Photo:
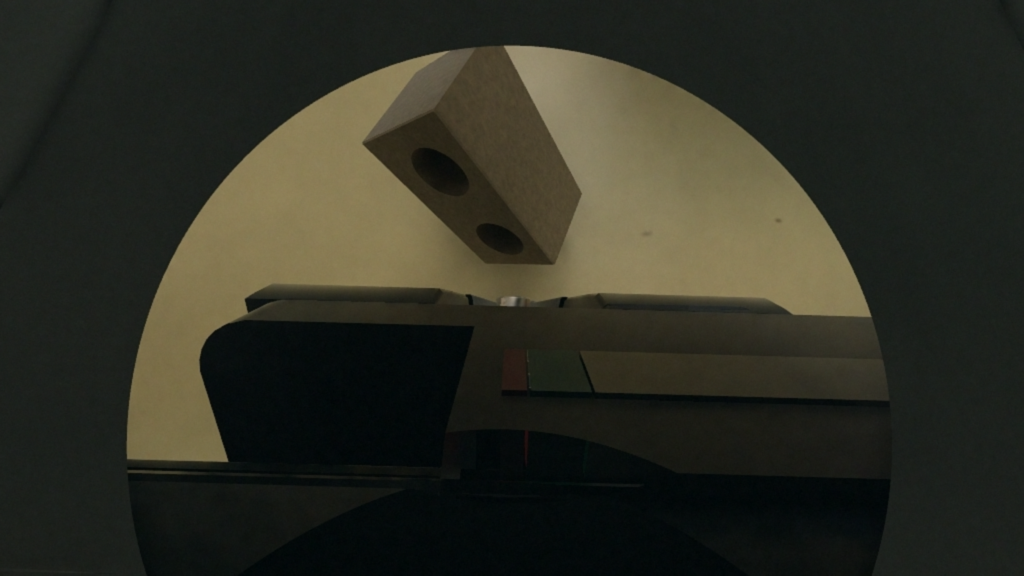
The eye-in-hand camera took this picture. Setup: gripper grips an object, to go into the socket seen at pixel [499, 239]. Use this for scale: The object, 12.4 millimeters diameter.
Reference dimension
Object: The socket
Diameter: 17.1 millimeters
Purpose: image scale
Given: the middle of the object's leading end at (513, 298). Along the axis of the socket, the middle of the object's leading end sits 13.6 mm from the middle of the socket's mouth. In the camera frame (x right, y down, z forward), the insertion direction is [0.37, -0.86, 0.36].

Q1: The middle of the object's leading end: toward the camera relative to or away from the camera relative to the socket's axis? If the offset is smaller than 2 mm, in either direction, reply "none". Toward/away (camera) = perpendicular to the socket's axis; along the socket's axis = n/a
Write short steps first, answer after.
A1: Leading end at (513, 298), socket at (499, 239)
Gap along the axis ≈ 13.6 mm
Pushed straight in, it lands at (527, 265)
Its miss has a component of 12.4 px away from the camera
Scale that way ≈ 1.3 px/mm
Offset = 12.4 / 1.3 = 9.5 mm
Final answer: away

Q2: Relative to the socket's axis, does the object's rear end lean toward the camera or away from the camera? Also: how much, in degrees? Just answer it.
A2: away, 10°

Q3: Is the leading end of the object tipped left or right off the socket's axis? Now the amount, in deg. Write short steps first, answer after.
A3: Leading end at (513, 298)
10 mm back along its center line: (512, 327)
If it were straight, that would be at (502, 324)
The difference has a component of 11.0 px right
At about 2.93 px/mm, that's 11.0 / 2.93 = 3.8 mm
Its rear end leans asin(3.8 / 10) = 22° that way, so its leading end points left
Final answer: left, 22°
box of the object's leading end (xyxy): [495, 295, 531, 300]
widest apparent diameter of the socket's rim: 51 px
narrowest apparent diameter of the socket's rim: 24 px
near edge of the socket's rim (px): (503, 227)
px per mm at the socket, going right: 3.0
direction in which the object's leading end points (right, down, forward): [0.02, -0.99, 0.16]
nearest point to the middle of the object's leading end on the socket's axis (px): (483, 274)
